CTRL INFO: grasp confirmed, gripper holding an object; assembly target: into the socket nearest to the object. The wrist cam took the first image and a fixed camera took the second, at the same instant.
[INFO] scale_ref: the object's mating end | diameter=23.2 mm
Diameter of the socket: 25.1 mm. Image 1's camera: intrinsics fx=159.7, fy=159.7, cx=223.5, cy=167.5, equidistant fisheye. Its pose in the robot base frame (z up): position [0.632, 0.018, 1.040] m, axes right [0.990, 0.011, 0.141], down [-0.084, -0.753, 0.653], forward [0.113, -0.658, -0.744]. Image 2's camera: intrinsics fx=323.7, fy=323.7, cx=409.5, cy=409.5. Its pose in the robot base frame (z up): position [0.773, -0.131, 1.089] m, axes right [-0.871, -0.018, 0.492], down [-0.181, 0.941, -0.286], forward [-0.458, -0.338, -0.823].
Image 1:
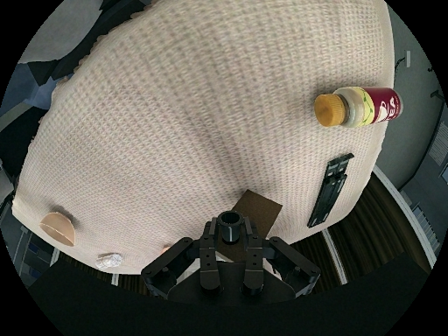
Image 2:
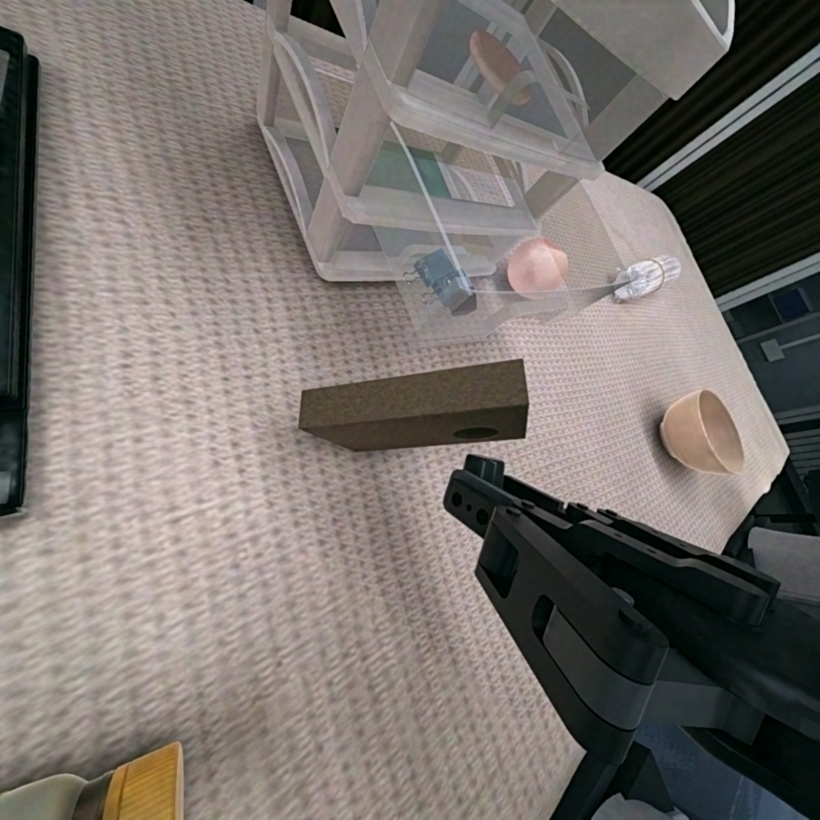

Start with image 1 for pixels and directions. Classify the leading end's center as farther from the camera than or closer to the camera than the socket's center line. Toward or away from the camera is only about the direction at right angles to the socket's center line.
closer
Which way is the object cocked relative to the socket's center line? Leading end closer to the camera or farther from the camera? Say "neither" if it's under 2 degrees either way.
closer
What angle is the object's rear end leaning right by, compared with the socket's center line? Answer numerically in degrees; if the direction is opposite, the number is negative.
-2
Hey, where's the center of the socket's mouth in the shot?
(230, 236)
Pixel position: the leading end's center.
(230, 236)
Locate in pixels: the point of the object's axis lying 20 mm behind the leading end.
(230, 224)
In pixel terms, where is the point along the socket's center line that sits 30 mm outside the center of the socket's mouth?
(230, 226)
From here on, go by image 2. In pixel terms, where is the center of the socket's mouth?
(475, 433)
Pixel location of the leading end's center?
(485, 457)
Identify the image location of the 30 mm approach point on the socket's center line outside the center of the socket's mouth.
(479, 488)
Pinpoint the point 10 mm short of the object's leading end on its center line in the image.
(482, 475)
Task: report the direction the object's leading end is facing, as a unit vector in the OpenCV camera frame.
[0.19, -0.98, 0.03]
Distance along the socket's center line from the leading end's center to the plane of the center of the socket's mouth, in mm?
14 mm
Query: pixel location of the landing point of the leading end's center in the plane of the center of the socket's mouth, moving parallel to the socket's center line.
(483, 431)
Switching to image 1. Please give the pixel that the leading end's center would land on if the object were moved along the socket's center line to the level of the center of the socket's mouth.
(230, 240)
